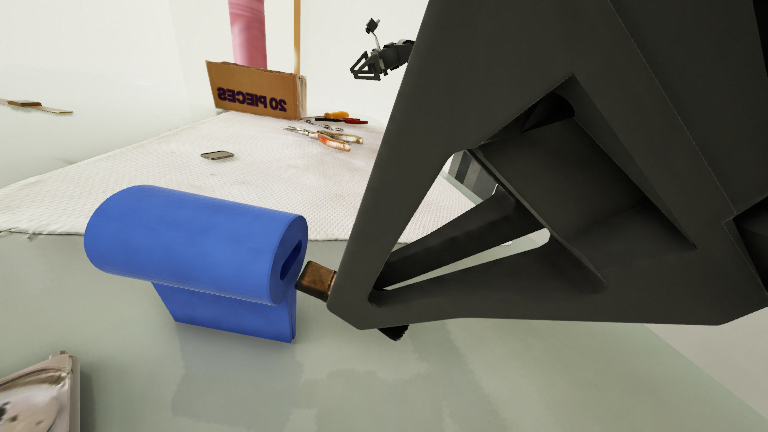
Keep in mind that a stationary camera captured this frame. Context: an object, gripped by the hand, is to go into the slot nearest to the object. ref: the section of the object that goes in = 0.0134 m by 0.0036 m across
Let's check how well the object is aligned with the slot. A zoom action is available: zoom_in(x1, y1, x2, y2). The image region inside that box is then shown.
zoom_in(230, 220, 360, 350)
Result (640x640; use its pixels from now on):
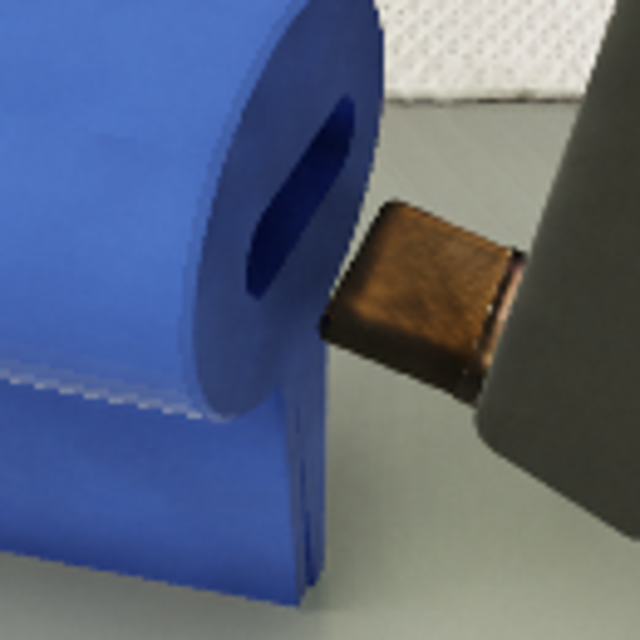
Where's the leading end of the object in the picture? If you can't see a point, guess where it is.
(351, 260)
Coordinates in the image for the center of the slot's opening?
(305, 190)
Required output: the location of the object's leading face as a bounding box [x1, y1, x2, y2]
[311, 195, 387, 335]
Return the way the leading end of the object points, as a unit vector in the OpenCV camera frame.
[-0.87, -0.45, -0.18]
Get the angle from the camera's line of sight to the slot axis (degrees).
72.0°
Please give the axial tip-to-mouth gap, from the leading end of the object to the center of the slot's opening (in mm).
3 mm
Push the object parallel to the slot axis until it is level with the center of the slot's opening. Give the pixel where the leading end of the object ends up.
(302, 251)
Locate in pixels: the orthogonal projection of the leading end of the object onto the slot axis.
(355, 200)
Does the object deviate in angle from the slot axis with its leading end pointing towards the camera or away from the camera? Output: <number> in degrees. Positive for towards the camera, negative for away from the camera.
14.0
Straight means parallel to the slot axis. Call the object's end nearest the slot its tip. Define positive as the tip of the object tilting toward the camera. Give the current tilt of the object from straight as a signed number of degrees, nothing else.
14.0
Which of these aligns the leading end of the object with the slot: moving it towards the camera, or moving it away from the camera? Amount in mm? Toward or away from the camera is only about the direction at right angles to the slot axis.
towards, 3 mm
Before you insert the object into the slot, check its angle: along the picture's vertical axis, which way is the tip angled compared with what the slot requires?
Up
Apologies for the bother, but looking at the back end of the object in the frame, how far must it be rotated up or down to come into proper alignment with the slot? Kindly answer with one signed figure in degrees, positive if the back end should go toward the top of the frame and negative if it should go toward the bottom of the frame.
+12.5°
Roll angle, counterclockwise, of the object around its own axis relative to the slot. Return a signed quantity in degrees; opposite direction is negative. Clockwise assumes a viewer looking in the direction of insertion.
-3.4
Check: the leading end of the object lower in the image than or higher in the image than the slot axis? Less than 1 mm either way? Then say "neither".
lower
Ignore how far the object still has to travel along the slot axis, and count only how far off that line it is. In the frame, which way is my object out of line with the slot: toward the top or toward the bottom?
bottom
